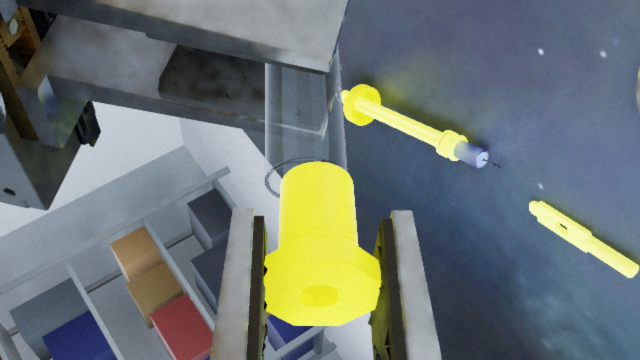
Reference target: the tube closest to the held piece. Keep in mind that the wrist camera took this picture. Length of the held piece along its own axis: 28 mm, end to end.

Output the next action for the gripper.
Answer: Tilt the held piece's rear end 10° away from the viewer, pivoting on its leading end. Shift the held piece 2.3 mm to the left and 3.1 mm away from the viewer. Then push it straight in.
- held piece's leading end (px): [316, 185]
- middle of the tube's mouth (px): [306, 182]
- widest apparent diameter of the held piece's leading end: 73 px
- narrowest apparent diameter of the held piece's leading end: 48 px
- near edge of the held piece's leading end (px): [316, 160]
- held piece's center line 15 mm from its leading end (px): [318, 240]
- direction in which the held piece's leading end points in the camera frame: [-0.02, -0.75, 0.66]
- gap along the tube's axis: 2.7 mm
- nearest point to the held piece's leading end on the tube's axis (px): [306, 192]
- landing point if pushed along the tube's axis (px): [316, 175]
